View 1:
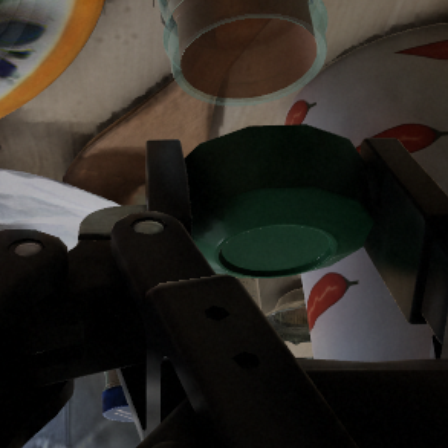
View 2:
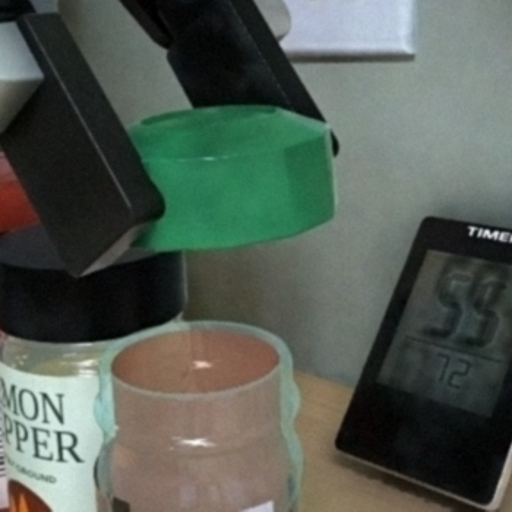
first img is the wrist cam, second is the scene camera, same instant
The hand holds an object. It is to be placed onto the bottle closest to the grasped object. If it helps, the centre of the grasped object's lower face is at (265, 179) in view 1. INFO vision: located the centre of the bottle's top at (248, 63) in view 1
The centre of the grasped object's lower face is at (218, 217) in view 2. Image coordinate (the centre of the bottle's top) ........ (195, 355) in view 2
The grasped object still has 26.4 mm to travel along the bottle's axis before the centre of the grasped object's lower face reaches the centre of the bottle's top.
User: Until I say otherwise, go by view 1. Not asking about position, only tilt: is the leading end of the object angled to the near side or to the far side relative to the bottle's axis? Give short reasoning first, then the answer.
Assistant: Leading end at (265, 179)
10 mm back along its center line: (271, 220)
If it were straight, that would be at (271, 221)
The difference has a component of 1.2 px to the near side
At about 2.03 px/mm, that's 1.2 / 2.03 = 0.6 mm
Its tail end leans asin(0.6 / 10) = 3° that way, so its leading end points to the far side
So: Far side
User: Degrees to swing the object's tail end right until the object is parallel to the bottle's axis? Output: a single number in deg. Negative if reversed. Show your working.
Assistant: Leading end at (265, 179)
10 mm back along its center line: (271, 220)
If it were straight, that would be at (271, 221)
The difference has a component of 0.4 px left
At about 4.91 px/mm, that's 0.4 / 4.91 = 0.1 mm
Its tail end leans asin(0.1 / 10) = 1° that way, so its leading end points right
So: 1
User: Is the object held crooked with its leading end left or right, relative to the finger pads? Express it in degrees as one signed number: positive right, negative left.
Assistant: 0
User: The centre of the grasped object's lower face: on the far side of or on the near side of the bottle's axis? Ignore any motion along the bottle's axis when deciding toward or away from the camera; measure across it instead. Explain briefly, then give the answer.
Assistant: View 1: leading end at (265, 179), bottle at (248, 63)
View 2: leading end at (218, 217), bottle at (195, 355)
Let g be the gap along the axis, d the offset away from view 1's camera, and s the offset to the right in view 1
s ≈ 0.1 mm
In view 1 it looks 24.8 mm out along the axis: 0.81 g + 0.59 d = 24.8
In view 2 it looks 23.0 mm out along the axis: 0.92 g - 0.22 d + 0.33 s = 23.0
Solving: g = 26.4 mm, d = 5.8 mm
So: Far side
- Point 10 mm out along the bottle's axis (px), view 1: (254, 100)
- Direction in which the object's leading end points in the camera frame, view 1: [-0.01, -0.83, 0.55]
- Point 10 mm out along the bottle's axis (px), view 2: (192, 303)
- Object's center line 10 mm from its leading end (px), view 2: (212, 160)
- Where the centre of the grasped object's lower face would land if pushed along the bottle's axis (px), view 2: (223, 361)
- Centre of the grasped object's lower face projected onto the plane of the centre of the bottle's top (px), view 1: (251, 78)
